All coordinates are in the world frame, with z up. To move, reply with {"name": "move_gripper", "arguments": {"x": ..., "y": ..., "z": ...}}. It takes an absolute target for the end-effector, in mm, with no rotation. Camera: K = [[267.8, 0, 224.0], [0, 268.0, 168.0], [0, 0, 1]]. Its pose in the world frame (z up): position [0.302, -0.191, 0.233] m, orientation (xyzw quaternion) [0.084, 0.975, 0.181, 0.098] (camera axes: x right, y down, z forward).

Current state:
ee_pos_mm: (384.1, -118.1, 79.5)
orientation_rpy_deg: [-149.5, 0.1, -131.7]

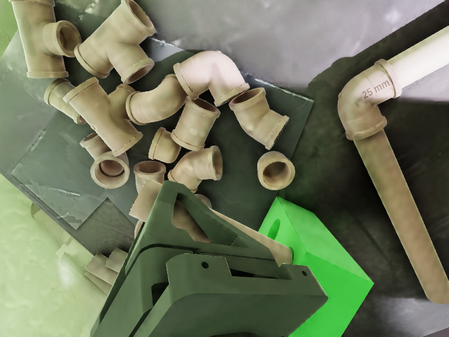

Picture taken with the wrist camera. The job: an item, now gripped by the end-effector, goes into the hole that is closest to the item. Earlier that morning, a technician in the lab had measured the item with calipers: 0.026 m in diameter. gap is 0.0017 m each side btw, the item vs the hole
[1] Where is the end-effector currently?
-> (384.1, -118.1, 79.5)
